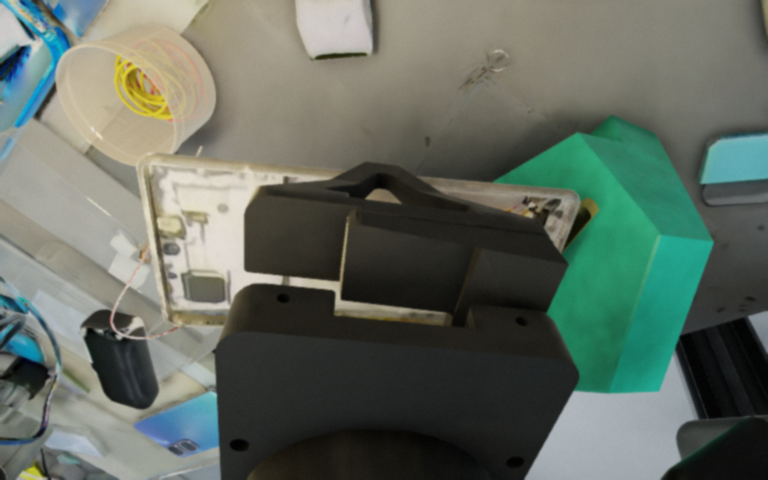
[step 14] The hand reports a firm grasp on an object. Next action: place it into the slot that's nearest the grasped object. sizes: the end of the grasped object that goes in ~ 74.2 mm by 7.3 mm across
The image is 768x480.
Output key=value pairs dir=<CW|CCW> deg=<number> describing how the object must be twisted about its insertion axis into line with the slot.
dir=CW deg=13
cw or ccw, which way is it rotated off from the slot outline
ccw
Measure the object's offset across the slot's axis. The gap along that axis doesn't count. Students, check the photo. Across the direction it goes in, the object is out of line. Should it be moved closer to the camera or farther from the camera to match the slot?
Farther
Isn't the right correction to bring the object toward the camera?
No
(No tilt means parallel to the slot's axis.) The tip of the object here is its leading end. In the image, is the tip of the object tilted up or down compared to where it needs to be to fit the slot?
up
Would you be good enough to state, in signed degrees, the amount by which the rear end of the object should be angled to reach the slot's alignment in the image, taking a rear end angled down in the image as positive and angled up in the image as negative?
-2°
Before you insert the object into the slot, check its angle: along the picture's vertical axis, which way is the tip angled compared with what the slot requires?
Up
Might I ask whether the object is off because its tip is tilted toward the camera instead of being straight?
Yes
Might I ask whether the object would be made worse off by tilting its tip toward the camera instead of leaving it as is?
Yes
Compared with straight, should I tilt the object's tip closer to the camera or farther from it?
Farther from the camera.
